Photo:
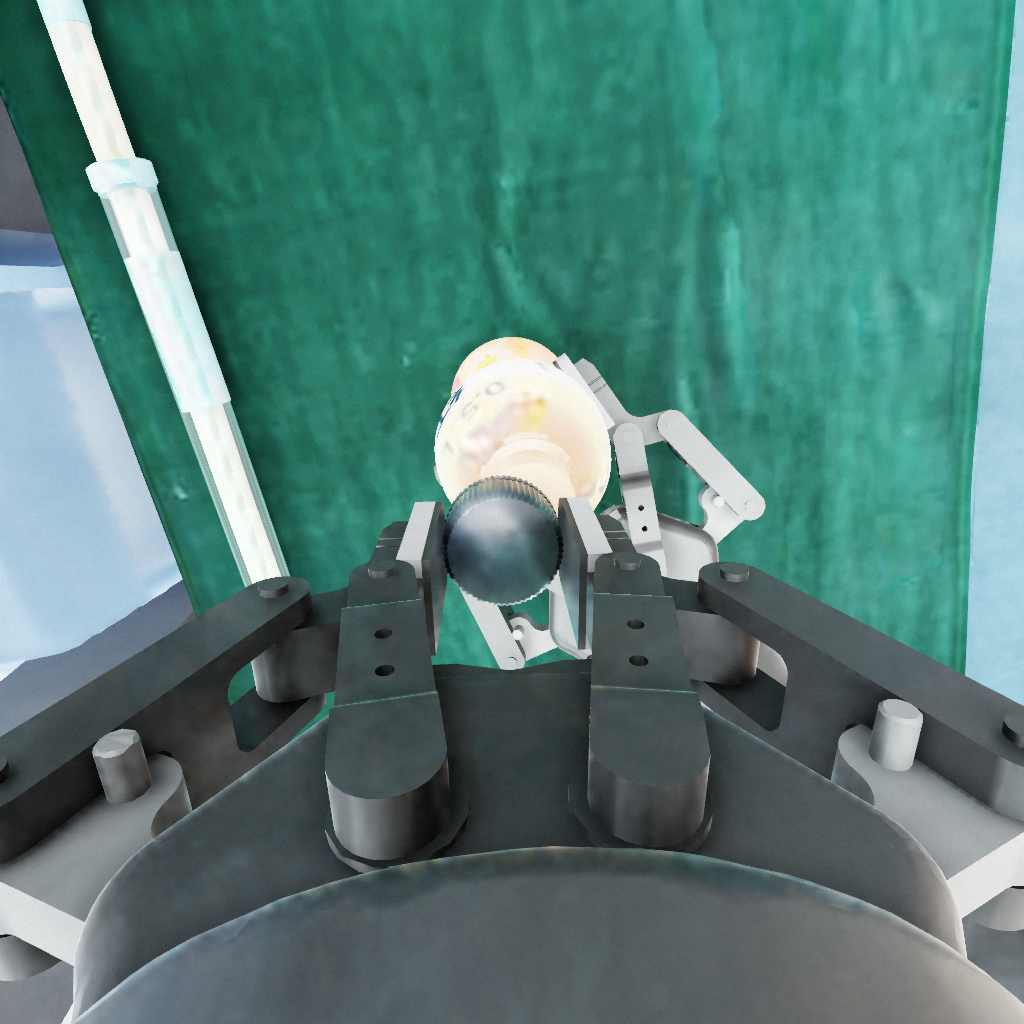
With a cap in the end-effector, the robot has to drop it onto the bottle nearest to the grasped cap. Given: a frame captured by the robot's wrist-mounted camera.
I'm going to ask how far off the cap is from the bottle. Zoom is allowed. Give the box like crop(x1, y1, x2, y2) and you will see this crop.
crop(370, 370, 670, 670)
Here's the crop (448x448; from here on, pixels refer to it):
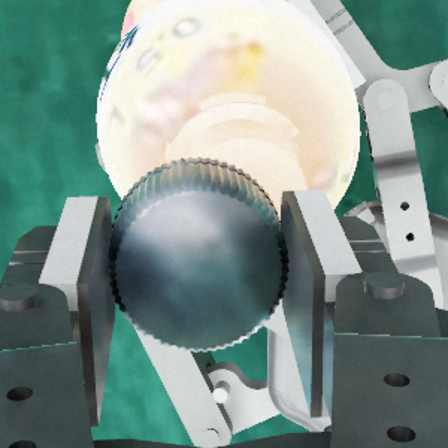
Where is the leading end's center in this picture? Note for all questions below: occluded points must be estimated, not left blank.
[196, 240]
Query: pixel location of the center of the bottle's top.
[244, 200]
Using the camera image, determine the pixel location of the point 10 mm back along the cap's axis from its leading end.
[197, 257]
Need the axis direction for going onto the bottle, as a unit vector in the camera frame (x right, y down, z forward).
[-0.03, -0.34, 0.94]
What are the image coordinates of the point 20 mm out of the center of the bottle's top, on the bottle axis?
[251, 237]
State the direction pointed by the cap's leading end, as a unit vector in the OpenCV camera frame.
[-0.04, -0.27, 0.96]
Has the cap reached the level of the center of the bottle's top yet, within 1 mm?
no
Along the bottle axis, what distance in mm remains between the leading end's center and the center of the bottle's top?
18.3 mm
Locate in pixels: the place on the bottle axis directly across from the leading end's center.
[251, 234]
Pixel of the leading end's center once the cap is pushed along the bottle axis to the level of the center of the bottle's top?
[194, 205]
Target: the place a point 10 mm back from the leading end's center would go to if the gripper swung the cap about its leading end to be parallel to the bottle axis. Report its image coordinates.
[197, 261]
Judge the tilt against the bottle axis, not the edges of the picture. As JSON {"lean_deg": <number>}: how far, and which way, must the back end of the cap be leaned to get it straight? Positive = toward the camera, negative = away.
{"lean_deg": -4.1}
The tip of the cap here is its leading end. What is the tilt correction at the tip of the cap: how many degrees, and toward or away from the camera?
4.1° toward the camera
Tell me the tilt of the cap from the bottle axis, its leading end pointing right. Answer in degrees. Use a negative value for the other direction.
-0.6
